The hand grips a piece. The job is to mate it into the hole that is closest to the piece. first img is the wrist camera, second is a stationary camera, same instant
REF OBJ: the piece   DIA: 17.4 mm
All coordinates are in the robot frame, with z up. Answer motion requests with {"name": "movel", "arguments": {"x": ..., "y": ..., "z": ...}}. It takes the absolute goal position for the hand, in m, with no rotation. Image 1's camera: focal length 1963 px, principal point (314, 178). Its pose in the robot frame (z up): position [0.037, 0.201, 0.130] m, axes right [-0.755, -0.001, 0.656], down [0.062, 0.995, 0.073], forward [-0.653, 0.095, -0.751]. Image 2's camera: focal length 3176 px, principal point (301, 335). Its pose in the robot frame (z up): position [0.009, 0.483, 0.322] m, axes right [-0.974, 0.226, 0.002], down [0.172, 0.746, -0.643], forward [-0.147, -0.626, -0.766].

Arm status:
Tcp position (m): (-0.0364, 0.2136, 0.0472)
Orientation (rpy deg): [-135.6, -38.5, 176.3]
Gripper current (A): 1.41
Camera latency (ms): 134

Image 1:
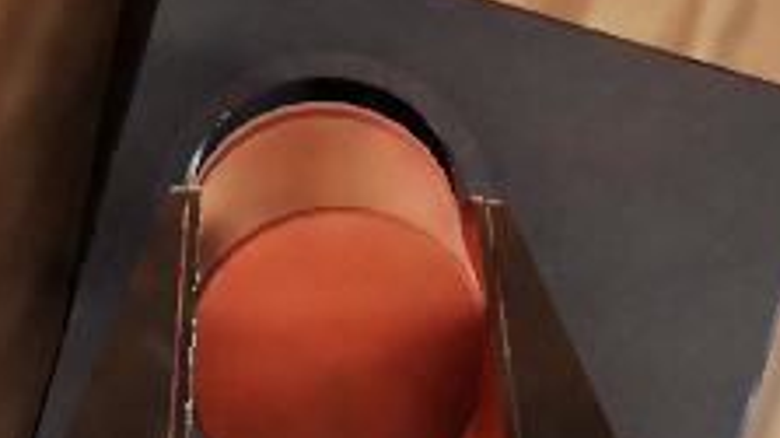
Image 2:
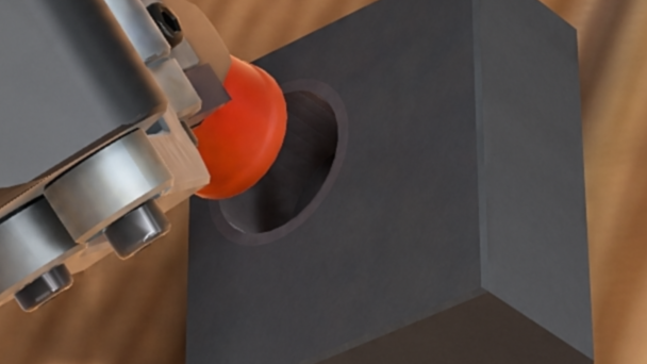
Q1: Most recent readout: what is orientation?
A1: [-135.6, -38.5, 176.3]
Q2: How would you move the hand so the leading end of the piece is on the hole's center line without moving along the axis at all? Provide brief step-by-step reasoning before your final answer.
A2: Now at (-0.0364, 0.2136, 0.0472)
Move by (-0.0002, 0.0001, 0.0002)
x: -0.0364 - 0.0002 = -0.0366
y: 0.2136 + 0.0001 = 0.2137
z: 0.0472 + 0.0002 = 0.0474
Answer: {"name": "movel", "arguments": {"x": -0.0366, "y": 0.2137, "z": 0.0474}}
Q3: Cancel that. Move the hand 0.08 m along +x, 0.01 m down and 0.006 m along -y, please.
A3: {"name": "movel", "arguments": {"x": 0.0436, "y": 0.2076, "z": 0.0372}}
